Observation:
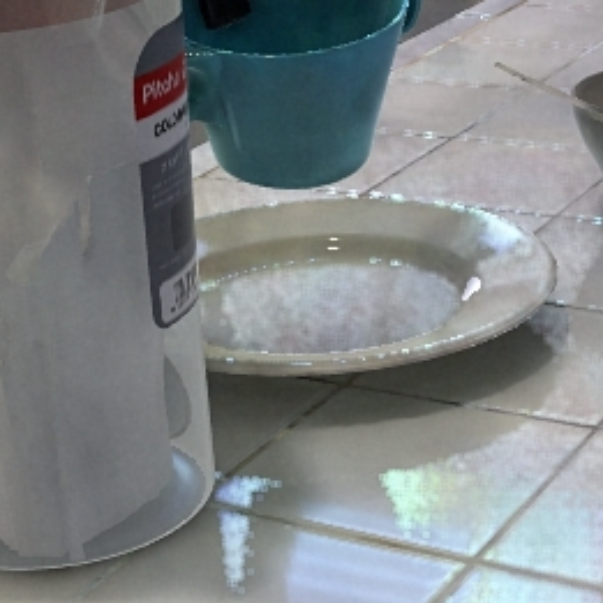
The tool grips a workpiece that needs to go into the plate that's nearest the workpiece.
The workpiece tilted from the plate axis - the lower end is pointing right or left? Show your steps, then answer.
Lower end at [294, 154]
50 mm back along its center line: [289, 39]
If it were straight, that would be at [285, 33]
The difference has a component of 3.3 px right
At about 2.47 px/mm, that's 3.3 / 2.47 = 1.3 mm
Its top leans asin(1.3 / 50) = 1° that way, so its lower end points left
Answer: left
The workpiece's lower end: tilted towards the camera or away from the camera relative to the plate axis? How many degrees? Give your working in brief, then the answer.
If it were straight, the workpiece would be seen about 74° from end-on
It's seen about 64° from end-on
Its top leans 74 - 64 = 10° towards the camera, so its lower end points away from the camera
Answer: away, 10°
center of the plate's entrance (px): [318, 271]
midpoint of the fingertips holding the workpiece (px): [223, 23]
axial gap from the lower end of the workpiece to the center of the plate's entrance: 55.1 mm
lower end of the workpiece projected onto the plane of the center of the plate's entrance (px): [303, 278]
